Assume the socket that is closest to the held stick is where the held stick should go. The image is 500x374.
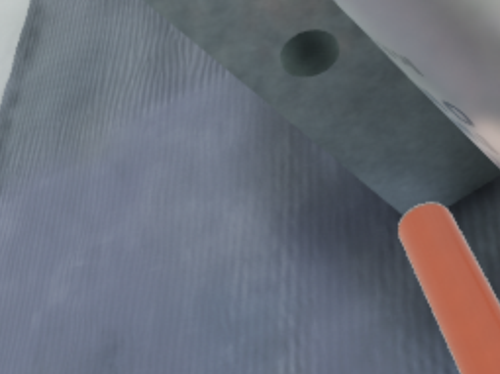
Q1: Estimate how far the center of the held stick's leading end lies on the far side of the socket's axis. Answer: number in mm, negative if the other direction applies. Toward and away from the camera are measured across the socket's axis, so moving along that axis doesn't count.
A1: 6.3
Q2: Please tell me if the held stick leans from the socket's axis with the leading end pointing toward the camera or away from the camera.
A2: Away
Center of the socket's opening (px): (309, 54)
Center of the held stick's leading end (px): (424, 223)
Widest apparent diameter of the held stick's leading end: 57 px
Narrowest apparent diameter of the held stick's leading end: 39 px
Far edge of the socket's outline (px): (318, 74)
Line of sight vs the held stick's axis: 47.6°
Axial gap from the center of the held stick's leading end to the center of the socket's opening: 35.5 mm
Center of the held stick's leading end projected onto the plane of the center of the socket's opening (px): (357, 63)
